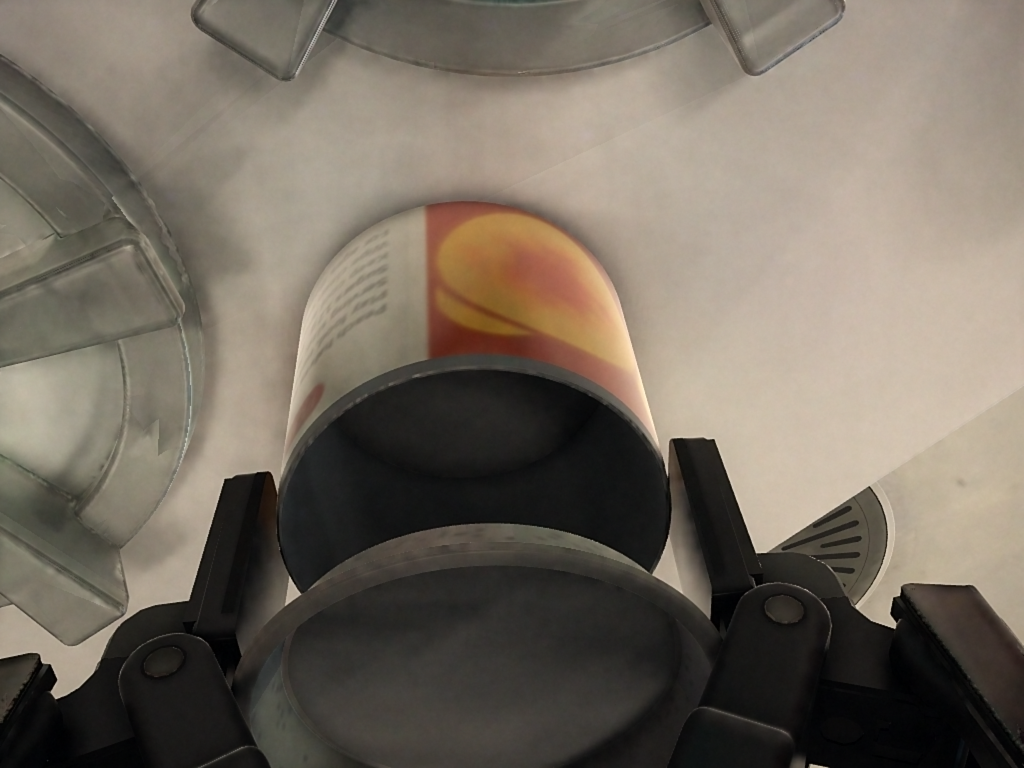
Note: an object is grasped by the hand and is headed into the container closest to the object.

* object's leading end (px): (483, 665)
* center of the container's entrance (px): (476, 531)
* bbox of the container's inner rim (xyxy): [282, 370, 666, 663]
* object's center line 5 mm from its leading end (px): (484, 696)
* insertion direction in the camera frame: [-0.07, -0.55, 0.83]
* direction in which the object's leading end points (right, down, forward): [-0.05, -0.62, 0.78]
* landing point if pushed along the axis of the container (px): (475, 537)
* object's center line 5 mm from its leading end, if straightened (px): (485, 694)
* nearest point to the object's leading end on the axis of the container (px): (484, 659)
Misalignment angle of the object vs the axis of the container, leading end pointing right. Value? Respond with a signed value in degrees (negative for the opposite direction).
1
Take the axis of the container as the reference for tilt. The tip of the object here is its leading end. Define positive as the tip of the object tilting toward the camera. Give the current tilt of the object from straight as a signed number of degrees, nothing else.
5
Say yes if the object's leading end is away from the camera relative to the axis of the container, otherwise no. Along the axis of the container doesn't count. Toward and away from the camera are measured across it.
yes
